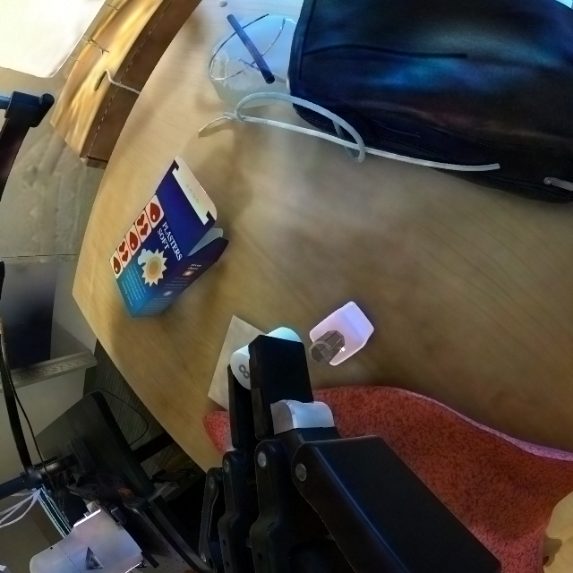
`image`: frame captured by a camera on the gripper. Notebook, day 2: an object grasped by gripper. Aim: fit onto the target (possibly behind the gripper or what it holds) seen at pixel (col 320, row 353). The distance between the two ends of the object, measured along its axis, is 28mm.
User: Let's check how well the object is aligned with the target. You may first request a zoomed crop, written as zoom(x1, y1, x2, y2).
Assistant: zoom(200, 260, 350, 410)
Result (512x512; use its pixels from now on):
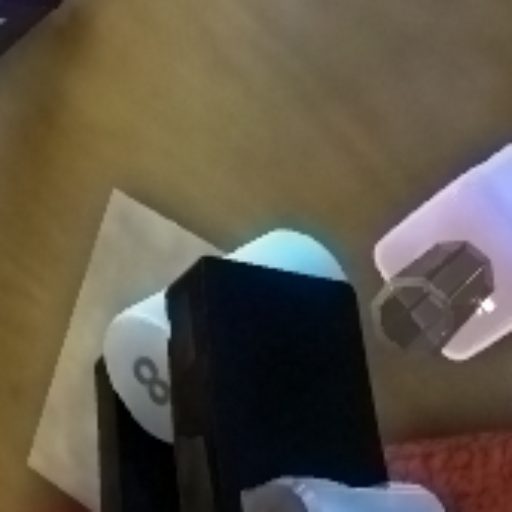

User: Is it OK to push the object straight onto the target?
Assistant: No. Tilt the object's tail end 13° right and 9° up in the image, pivoting on its leading end. Move the object 10 mm right and 8 mm down in the image. Then push it straight on.
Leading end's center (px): (299, 292)
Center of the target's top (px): (412, 319)
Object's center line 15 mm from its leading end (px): (224, 338)
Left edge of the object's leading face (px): (248, 278)
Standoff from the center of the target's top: 18 mm
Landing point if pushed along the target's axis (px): (351, 258)
